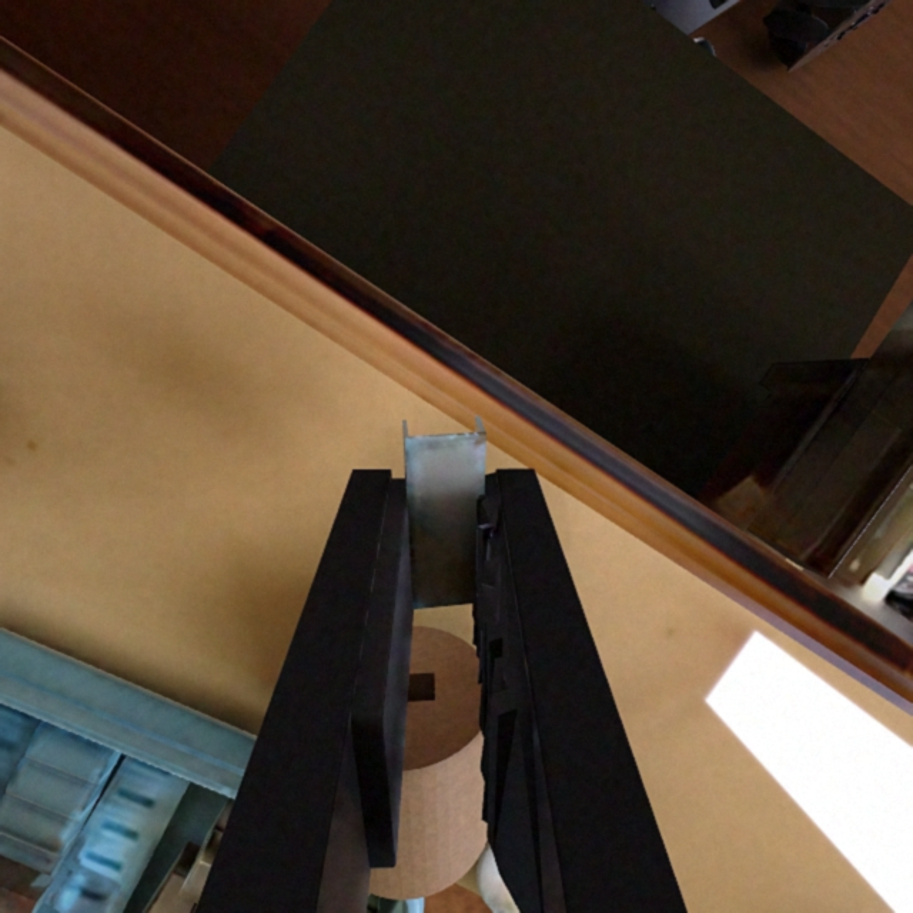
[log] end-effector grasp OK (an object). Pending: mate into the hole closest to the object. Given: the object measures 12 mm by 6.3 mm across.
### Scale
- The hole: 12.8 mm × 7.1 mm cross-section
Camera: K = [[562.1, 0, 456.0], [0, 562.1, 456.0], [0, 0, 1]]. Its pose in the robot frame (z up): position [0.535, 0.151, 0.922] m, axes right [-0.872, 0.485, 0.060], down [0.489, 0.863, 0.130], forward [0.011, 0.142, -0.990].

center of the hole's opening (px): [402, 687]
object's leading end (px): [444, 593]
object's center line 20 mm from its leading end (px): [444, 499]
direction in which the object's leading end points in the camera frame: [0.00, 0.88, 0.48]
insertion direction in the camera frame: [0.01, 0.91, 0.41]
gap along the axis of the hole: 24.6 mm
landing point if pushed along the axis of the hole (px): [446, 695]
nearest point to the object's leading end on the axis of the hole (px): [396, 587]
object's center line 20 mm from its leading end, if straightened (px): [443, 494]

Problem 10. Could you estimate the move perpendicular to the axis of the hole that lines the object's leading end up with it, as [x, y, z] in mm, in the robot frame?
[7.3, -4.7, -2.4]

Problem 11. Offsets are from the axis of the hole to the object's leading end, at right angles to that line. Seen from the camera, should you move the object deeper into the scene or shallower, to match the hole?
Deeper

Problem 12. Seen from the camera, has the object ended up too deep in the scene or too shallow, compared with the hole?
Too shallow

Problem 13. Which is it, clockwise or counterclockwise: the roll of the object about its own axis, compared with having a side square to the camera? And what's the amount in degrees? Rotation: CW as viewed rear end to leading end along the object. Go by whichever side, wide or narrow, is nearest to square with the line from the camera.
7° counterclockwise

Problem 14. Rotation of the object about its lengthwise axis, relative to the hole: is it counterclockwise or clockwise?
counterclockwise

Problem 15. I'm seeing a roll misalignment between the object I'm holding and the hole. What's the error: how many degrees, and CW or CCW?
4° CCW

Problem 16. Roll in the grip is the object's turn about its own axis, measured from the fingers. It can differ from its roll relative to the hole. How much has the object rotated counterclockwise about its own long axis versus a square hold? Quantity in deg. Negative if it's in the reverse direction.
7

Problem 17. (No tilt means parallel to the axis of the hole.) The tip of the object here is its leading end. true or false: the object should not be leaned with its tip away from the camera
true

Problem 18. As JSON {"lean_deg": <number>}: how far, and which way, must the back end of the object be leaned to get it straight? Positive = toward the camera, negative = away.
{"lean_deg": -4}

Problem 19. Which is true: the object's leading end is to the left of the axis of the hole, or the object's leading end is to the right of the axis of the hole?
right

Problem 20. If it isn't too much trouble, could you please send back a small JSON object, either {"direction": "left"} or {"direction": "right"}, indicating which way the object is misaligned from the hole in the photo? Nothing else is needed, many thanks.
{"direction": "right"}

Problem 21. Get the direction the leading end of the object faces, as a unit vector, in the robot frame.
[0.44, 0.83, -0.36]
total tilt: 4°
